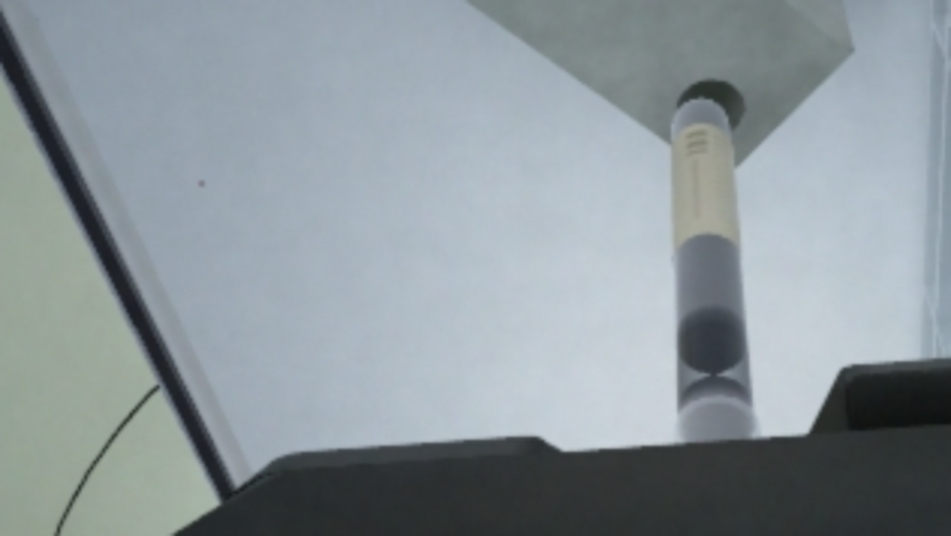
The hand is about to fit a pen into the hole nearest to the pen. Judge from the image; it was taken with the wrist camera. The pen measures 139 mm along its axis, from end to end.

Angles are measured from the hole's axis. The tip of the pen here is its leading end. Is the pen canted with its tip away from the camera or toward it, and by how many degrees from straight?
Tip away from the camera, 3.8°
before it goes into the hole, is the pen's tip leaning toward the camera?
no
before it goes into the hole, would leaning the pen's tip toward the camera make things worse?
no
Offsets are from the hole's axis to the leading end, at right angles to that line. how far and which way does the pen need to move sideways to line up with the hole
1.9 mm right
